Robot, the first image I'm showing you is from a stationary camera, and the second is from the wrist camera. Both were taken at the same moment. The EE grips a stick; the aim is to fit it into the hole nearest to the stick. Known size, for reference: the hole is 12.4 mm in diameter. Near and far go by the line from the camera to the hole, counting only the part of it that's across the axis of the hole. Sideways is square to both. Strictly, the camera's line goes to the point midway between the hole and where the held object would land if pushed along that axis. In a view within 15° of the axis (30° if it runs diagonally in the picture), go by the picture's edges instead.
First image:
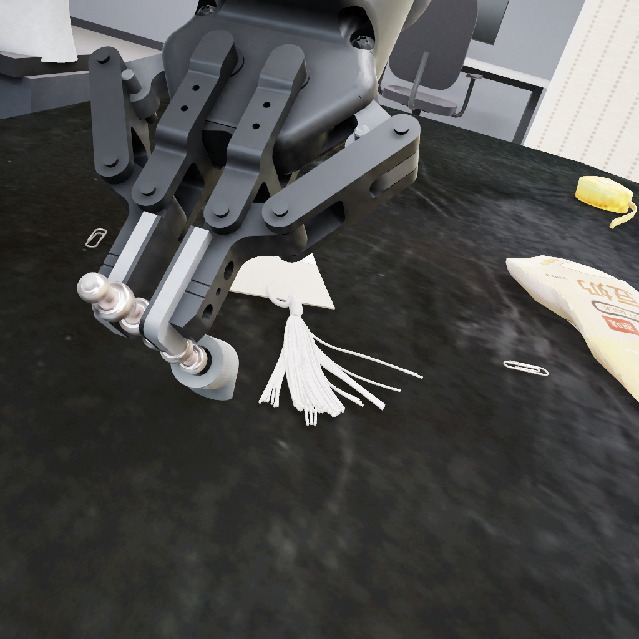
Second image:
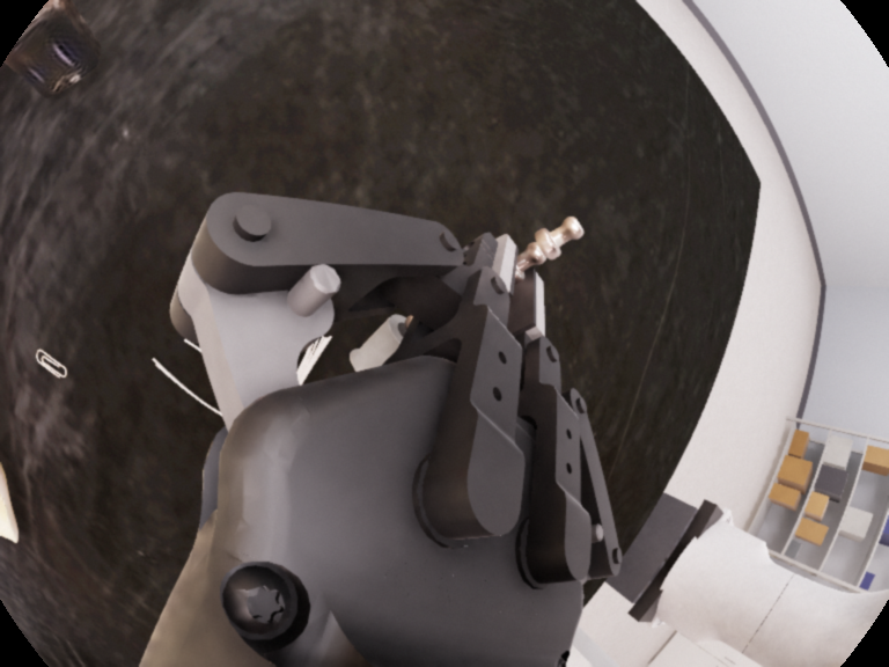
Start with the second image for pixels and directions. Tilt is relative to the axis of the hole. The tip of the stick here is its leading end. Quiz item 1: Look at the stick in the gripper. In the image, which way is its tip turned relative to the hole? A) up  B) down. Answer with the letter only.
A
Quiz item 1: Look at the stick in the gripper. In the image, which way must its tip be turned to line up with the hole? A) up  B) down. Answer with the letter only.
B
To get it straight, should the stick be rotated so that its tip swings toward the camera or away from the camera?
Toward the camera
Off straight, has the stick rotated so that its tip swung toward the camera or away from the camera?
Away from the camera
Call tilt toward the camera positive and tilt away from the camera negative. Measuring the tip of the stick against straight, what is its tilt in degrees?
-6.5°
